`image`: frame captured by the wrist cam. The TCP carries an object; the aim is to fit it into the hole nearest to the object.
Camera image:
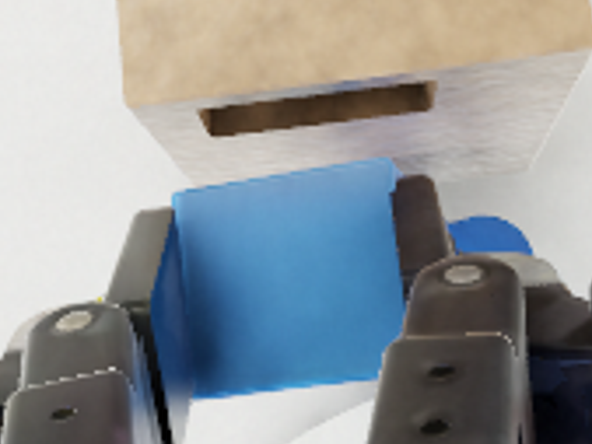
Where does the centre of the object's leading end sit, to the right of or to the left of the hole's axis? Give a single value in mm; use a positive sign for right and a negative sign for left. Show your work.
Leading end at (288, 179), hole at (318, 110)
Gap along the axis ≈ 11.9 mm
Pushed straight in, it lands at (279, 102)
Its miss has a component of 37.5 px left
Scale that way ≈ 6.48 px/mm
Offset = 37.5 / 6.48 = 5.8 mm
Final answer: -5.8
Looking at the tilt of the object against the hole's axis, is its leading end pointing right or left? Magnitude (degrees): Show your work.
Leading end at (288, 179)
30 mm back along its center line: (314, 387)
If it were straight, that would be at (312, 387)
The difference has a component of 2.6 px right
At about 7.05 px/mm, that's 2.6 / 7.05 = 0.4 mm
Its tail end leans asin(0.4 / 30) = 1° that way, so its leading end points left
Final answer: left, 1°
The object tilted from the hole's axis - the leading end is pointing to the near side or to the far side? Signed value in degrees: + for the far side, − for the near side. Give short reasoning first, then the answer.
If it were straight, the object would be seen about 79° from end-on
It's seen about 81° from end-on
Its tail end leans 81 - 79 = 2° to the far side, so its leading end points to the near side
Final answer: -2
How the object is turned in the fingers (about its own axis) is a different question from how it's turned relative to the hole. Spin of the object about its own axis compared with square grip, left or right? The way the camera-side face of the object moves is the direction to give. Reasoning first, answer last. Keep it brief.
Across its leading end, its midline runs from (183, 196) to (397, 162)
Square in the fingers, that would run from (179, 194) to (398, 164)
So it's rolled about 8° left
Final answer: left
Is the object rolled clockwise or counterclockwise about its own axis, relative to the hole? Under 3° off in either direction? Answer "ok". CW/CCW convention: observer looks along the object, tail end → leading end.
counterclockwise
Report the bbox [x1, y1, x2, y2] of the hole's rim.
[192, 79, 438, 138]
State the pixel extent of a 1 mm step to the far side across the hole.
1.5
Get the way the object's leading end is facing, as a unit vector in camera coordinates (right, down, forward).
[-0.11, -0.95, 0.29]
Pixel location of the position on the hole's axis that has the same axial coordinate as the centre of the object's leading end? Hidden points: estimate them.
(327, 184)
